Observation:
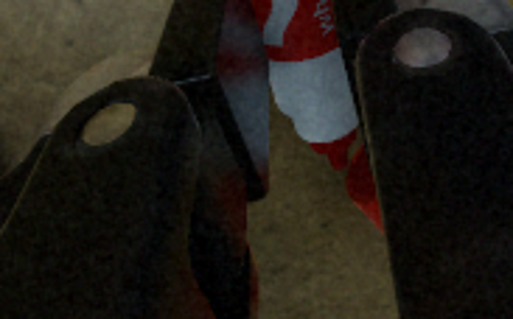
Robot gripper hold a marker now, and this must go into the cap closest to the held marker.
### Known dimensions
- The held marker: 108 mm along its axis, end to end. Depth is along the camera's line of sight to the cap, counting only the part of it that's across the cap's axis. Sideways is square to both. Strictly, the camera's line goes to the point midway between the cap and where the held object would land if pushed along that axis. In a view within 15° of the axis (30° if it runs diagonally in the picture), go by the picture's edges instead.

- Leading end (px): (340, 163)
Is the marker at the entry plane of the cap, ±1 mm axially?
No
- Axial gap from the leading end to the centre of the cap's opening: 10.2 mm
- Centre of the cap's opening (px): (376, 164)
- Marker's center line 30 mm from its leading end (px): (302, 19)
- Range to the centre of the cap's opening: 11.1 cm
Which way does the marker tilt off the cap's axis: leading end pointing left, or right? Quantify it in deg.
Left, 24°
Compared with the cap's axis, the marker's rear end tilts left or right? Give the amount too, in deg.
Right, 24°
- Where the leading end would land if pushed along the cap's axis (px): (373, 197)
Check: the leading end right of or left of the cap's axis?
Left
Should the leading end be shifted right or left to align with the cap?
Right
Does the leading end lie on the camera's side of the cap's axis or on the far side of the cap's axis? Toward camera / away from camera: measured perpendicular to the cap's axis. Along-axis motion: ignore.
Camera's side
